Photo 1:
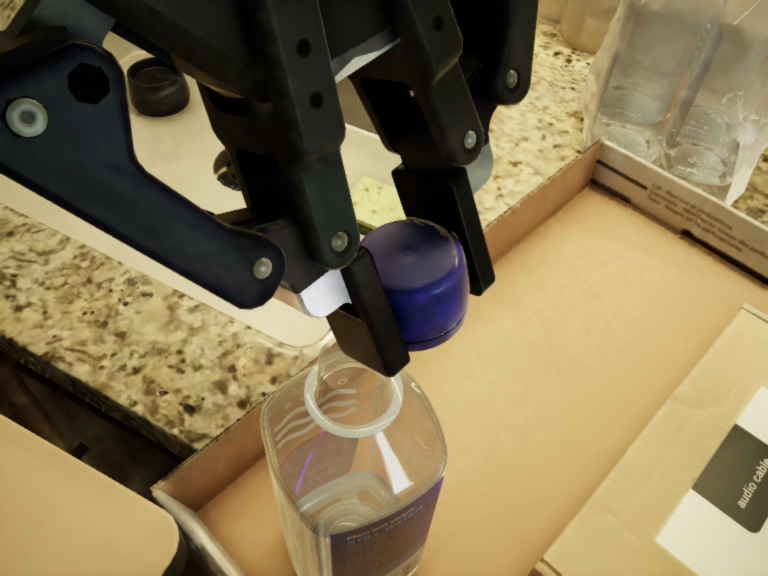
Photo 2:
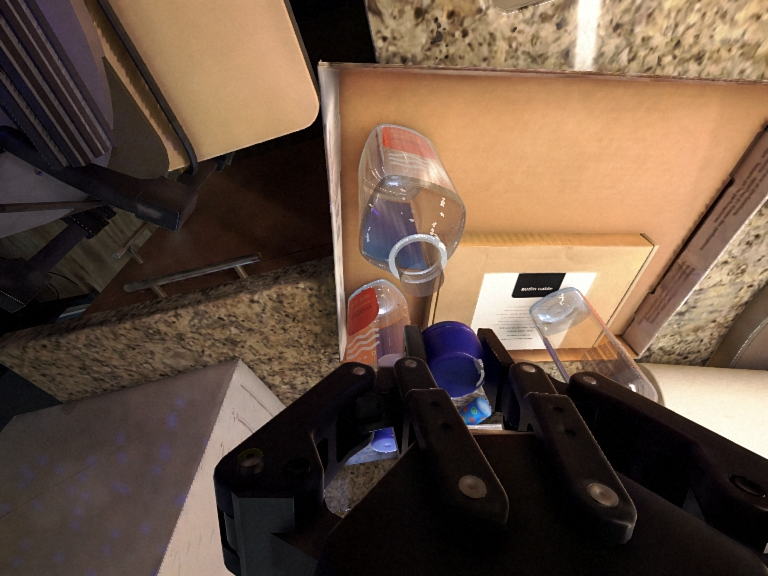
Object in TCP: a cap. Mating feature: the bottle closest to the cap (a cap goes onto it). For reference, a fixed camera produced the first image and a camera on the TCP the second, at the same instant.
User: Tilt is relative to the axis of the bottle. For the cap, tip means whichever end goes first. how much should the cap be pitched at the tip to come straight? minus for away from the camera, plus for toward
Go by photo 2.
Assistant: +9°
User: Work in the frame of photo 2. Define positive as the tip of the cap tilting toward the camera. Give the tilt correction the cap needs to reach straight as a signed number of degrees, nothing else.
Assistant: 9
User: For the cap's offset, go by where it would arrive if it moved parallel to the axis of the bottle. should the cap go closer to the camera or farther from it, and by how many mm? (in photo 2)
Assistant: closer to the camera, 16 mm
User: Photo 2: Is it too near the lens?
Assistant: No
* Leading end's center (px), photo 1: (413, 309)
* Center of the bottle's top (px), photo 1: (354, 361)
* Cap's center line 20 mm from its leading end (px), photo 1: (407, 258)
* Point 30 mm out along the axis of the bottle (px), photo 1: (355, 302)
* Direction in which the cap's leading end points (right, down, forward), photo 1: [0.10, 0.67, 0.73]
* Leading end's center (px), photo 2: (446, 344)
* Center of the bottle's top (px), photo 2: (422, 280)
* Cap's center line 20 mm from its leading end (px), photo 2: (453, 375)
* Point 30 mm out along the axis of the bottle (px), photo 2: (432, 321)
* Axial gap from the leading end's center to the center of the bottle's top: 32 mm
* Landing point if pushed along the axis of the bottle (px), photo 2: (435, 300)
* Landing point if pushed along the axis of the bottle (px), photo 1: (405, 372)
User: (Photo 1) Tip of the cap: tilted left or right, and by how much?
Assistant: Right by 9°
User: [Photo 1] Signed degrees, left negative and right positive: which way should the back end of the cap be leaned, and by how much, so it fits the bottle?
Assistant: +9°
